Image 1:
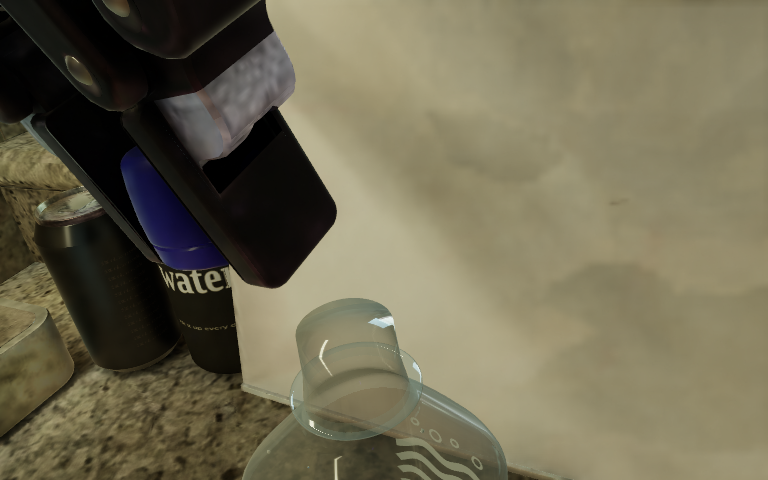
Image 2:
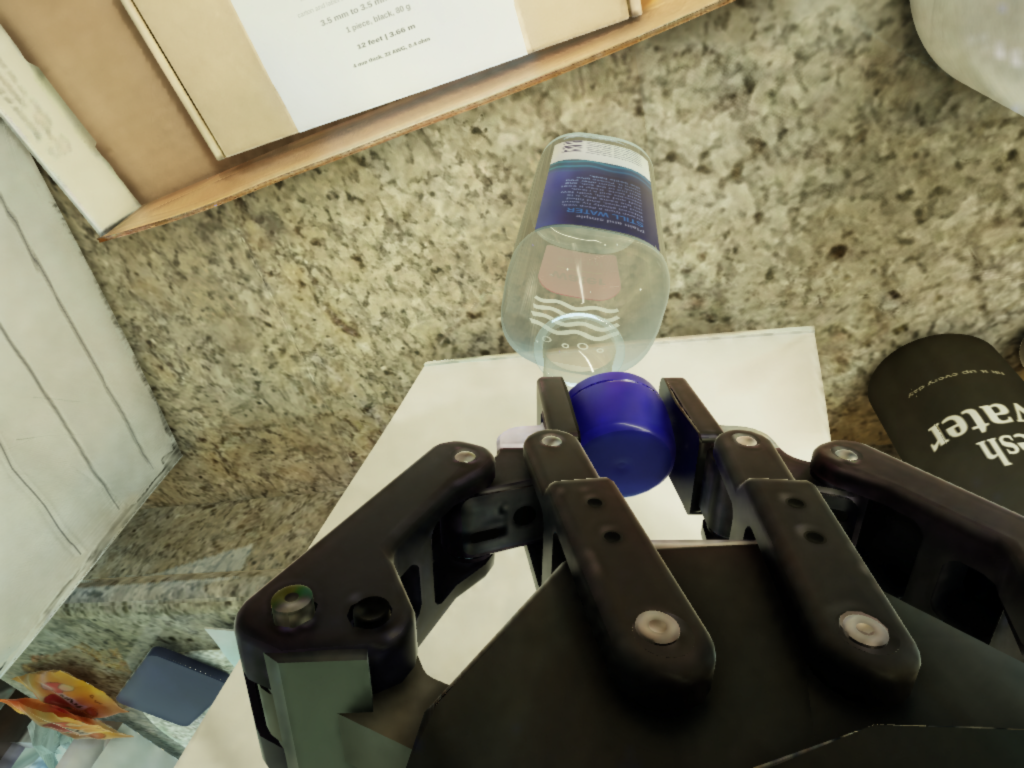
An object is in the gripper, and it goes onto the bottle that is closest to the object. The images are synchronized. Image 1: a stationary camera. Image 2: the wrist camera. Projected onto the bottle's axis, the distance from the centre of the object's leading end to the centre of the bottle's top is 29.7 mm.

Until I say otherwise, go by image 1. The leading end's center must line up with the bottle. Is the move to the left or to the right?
right
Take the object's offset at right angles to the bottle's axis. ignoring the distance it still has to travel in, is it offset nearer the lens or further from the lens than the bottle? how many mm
nearer the lens, 2.1 mm
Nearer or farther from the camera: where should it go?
farther
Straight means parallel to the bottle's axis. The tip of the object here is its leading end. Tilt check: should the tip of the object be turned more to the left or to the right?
left
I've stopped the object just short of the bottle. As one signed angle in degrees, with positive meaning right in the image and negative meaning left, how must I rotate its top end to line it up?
4.7°
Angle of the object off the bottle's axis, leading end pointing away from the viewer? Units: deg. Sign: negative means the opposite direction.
-7.1
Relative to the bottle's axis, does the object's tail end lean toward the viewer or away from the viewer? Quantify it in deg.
away, 7.1°
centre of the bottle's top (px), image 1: [344, 326]
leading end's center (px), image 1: [234, 237]
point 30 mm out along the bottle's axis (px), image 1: [322, 211]
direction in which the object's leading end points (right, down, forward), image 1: [0.23, 0.89, 0.39]
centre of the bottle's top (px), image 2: [576, 383]
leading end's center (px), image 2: [609, 408]
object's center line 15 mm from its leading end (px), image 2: [617, 446]
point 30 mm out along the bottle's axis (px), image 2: [571, 445]
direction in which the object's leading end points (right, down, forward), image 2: [-0.02, -0.64, 0.77]
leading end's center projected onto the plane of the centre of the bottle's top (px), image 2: [609, 348]
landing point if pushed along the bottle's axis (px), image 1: [266, 352]
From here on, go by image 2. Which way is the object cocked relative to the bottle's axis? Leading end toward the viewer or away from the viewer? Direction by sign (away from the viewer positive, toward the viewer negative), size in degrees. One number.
-1.1
